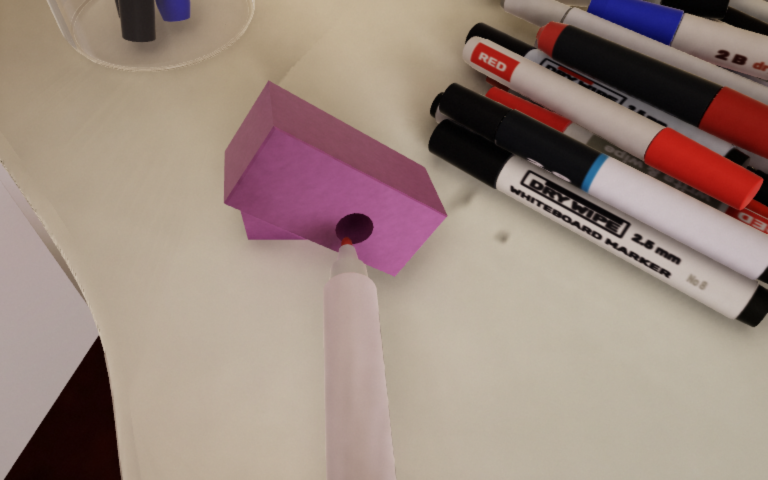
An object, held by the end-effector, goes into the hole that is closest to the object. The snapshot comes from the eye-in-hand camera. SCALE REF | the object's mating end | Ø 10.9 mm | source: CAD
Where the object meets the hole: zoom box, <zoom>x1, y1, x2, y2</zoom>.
<zoom>240, 170, 420, 350</zoom>
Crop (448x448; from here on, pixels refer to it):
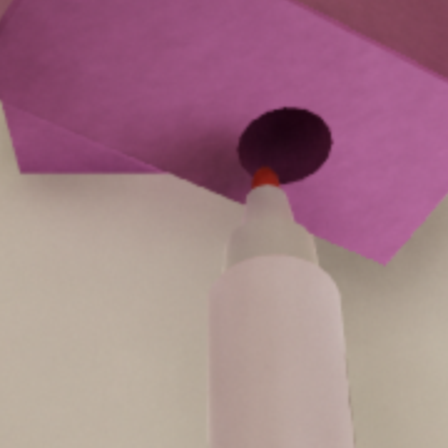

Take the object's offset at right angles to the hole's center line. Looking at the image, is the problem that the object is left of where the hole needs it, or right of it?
It's left of it.

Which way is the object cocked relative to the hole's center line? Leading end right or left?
Right

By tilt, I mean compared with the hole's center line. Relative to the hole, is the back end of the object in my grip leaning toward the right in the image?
No
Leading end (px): (264,168)
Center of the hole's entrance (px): (285,146)
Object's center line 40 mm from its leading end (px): (279,415)
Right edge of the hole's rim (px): (332,134)
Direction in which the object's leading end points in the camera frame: [-0.09, -0.64, 0.76]
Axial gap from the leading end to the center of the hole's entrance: 3.6 mm
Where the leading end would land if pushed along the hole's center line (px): (260,151)
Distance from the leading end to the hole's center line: 3.2 mm
